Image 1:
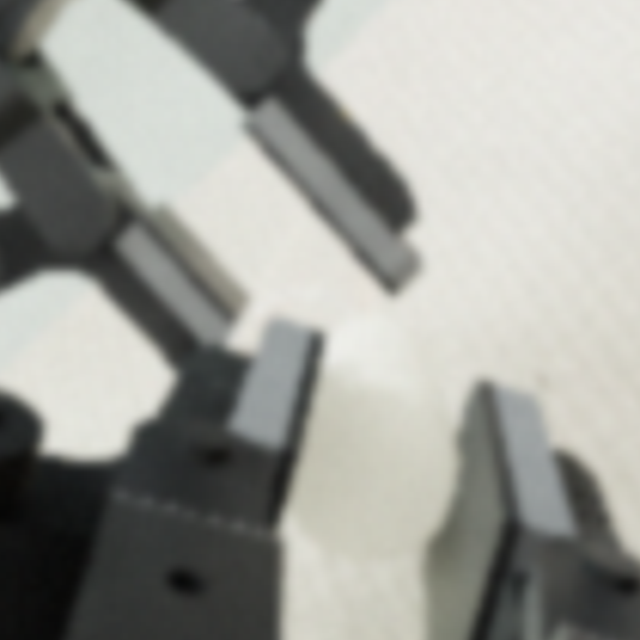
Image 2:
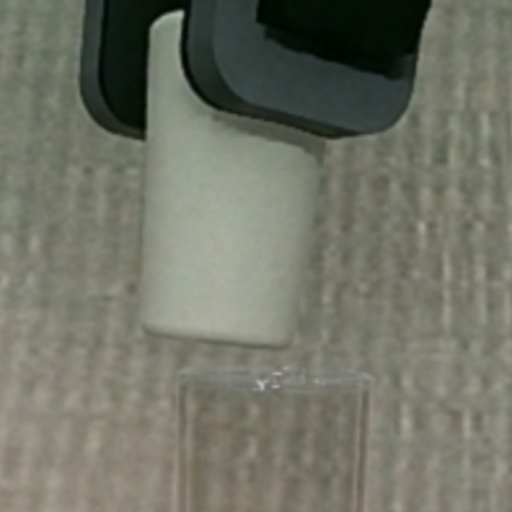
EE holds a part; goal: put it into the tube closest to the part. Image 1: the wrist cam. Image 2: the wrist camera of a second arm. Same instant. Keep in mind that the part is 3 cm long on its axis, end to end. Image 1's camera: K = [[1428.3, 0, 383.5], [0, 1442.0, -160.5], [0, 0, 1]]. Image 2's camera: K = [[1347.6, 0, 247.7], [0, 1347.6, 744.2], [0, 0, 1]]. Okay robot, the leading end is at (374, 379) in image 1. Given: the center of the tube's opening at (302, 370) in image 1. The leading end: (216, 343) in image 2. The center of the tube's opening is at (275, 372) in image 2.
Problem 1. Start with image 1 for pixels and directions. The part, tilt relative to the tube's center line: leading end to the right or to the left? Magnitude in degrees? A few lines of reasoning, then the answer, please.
Leading end at (374, 379)
30 mm back along its center line: (369, 472)
If it were straight, that would be at (372, 441)
The difference has a component of 2.9 px to the left
At about 9.46 px/mm, that's 2.9 / 9.46 = 0.3 mm
Its rear end leans asin(0.3 / 30) = 1° that way, so its leading end points to the right
Answer: right, 1°
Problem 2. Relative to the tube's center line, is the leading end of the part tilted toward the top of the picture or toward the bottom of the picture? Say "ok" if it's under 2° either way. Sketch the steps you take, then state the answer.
Leading end at (374, 379)
30 mm back along its center line: (369, 472)
If it were straight, that would be at (372, 441)
The difference has a component of 31.9 px toward the bottom of the picture
At about 10.06 px/mm, that's 31.9 / 10.06 = 3.2 mm
Its rear end leans asin(3.2 / 30) = 6° that way, so its leading end points toward the top of the picture
Answer: up
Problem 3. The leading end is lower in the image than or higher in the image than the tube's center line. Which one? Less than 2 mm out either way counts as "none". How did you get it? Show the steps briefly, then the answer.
Leading end at (374, 379), tube at (302, 370)
Gap along the axis ≈ 2.3 mm
Pushed straight in, it lands at (374, 375)
Its miss has a component of 5.1 px toward the bottom of the picture
Scale that way ≈ 8.23 px/mm
Offset = 5.1 / 8.23 = 0.6 mm
Answer: none
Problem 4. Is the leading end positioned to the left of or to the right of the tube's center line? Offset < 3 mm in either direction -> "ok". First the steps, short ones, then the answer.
Leading end at (374, 379), tube at (302, 370)
Gap along the axis ≈ 2.3 mm
Pushed straight in, it lands at (374, 375)
Its miss has a component of 72.4 px to the right
Scale that way ≈ 7.8 px/mm
Offset = 72.4 / 7.8 = 9.3 mm
Answer: right
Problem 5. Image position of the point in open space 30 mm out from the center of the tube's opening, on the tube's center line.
(286, 429)
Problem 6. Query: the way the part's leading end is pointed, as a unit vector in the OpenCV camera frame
[0.01, 0.05, 1.00]
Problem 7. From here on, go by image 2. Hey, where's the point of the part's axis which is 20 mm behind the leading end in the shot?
(235, 140)
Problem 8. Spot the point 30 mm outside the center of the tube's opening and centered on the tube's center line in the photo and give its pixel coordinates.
(285, 44)
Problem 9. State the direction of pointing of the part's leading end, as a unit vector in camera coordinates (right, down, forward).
[-0.11, 0.96, 0.26]
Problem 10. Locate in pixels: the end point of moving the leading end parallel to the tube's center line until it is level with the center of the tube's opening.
(215, 366)
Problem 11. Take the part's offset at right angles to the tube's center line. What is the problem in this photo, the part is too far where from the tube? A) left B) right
A
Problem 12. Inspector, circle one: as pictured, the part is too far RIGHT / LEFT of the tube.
Left
